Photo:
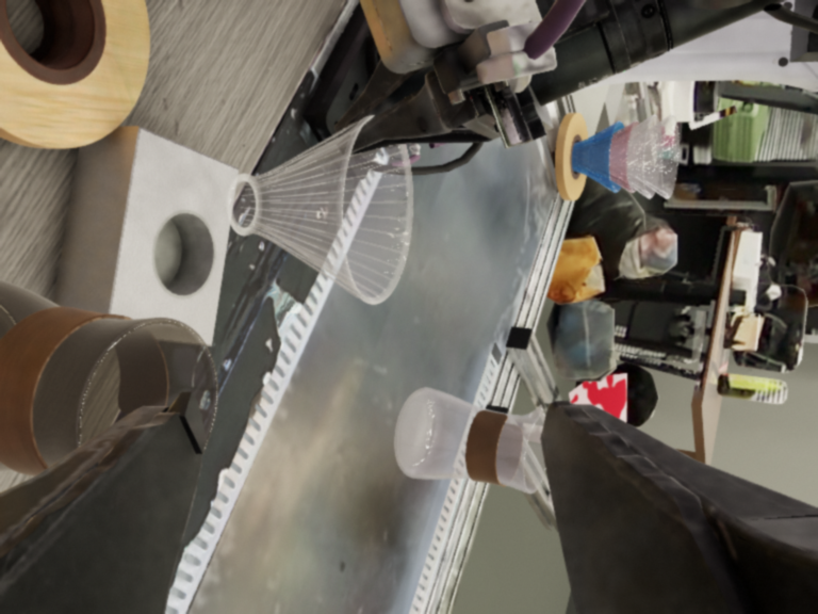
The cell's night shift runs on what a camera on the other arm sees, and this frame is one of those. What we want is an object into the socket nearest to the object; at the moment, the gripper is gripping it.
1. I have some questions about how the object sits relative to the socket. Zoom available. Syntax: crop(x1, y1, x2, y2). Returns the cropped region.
crop(110, 10, 460, 360)
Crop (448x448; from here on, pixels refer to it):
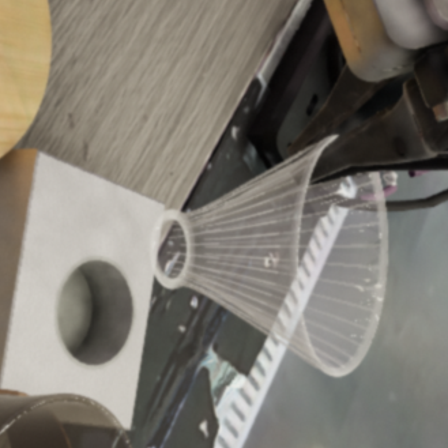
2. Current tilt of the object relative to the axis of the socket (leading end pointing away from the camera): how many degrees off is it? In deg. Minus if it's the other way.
-8.2
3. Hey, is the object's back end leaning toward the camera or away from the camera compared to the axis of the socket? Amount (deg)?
away, 8.2 deg
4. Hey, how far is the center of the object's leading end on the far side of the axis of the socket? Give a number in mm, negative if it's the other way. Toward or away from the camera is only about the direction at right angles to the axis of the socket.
+9.6
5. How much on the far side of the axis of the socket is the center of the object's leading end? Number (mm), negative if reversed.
+9.6
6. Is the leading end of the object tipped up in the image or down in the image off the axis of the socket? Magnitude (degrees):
down, 0.8 deg
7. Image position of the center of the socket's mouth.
[96, 313]
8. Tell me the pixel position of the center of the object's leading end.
[170, 249]
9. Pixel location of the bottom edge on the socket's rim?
[94, 365]
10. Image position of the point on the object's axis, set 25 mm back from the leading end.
[222, 251]
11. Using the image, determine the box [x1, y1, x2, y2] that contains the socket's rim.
[57, 260, 132, 365]
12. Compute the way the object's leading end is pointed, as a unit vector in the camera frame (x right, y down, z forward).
[-0.94, -0.07, 0.33]
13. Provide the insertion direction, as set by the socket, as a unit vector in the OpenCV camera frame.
[-0.88, -0.09, 0.46]
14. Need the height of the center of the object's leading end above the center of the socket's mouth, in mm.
30.5 mm
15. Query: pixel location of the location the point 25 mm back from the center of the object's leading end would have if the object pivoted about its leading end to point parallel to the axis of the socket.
[217, 251]
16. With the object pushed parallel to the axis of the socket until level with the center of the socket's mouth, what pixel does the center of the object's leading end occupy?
[115, 246]
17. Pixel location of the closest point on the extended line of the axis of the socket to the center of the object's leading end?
[151, 317]
